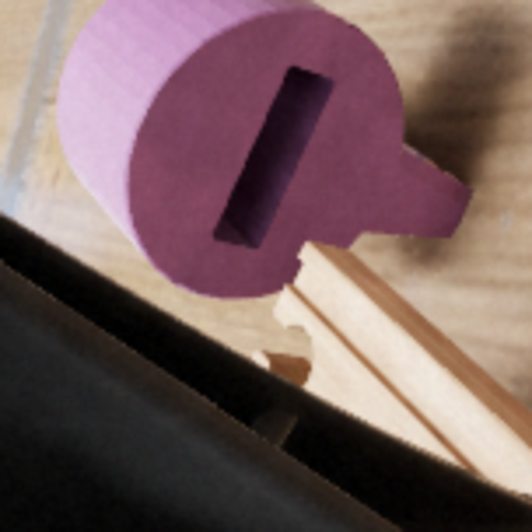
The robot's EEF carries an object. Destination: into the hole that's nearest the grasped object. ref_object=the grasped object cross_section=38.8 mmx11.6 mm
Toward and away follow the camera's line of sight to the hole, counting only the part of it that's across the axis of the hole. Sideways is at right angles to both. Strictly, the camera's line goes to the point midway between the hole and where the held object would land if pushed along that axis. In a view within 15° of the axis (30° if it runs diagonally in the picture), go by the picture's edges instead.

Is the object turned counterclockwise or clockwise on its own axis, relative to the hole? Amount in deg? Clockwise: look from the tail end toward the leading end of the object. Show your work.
Across its leading end, its midline runs from (244, 421) to (327, 243)
Matched to the hole, that would run from (244, 421) to (328, 243)
So it's rolled about 1° counterclockwise
So: 1° counterclockwise
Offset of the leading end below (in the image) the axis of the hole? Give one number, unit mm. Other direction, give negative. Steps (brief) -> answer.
Leading end at (286, 332), hole at (274, 158)
Gap along the axis ≈ 24.8 mm
Pushed straight in, it lands at (231, 274)
Its miss has a component of 113.8 px down in the image
Scale that way ≈ 4.88 px/mm
Offset = 113.8 / 4.88 = 23.3 mm
So: 23.3
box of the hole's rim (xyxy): [210, 64, 336, 250]
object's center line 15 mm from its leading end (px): (324, 373)
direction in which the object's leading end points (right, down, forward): [-0.54, -0.30, 0.78]
